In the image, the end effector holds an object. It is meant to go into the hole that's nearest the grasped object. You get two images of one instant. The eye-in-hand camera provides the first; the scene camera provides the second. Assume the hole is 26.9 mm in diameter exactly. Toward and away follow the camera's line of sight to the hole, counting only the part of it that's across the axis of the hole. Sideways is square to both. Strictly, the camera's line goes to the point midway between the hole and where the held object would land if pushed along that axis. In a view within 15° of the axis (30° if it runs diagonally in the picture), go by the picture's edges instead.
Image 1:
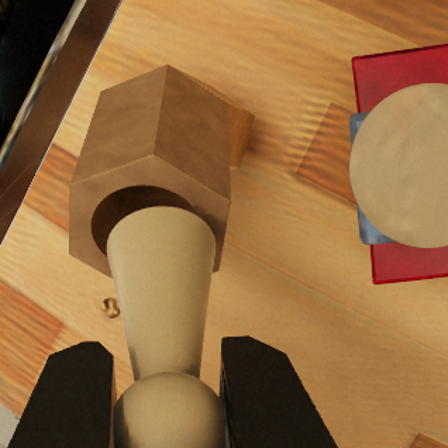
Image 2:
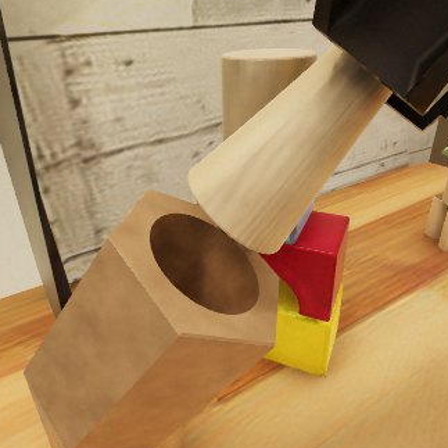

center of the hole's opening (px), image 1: (146, 231)
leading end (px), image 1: (161, 247)
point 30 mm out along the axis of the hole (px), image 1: (132, 318)
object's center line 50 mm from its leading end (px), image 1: (169, 431)
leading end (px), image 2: (233, 210)
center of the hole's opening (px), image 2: (207, 259)
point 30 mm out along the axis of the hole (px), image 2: (301, 148)
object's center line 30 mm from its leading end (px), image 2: (341, 92)
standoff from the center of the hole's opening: 1.03 cm
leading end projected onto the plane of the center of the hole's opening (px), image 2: (207, 242)
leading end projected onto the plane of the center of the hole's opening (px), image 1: (164, 220)
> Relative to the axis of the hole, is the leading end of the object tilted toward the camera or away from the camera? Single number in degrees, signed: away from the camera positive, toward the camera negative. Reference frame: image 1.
-0.7
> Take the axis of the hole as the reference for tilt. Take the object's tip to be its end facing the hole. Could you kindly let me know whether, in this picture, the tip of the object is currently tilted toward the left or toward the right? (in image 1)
The tip is tilted toward the left.
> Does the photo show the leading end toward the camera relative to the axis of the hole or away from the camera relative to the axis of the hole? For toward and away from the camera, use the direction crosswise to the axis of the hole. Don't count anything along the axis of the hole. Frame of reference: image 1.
toward
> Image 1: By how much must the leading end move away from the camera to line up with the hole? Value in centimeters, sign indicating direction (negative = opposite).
0.40
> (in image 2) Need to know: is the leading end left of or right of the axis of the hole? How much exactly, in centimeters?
left, 0.23 cm
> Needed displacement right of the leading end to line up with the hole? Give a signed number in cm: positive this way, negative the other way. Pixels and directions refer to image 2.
0.23
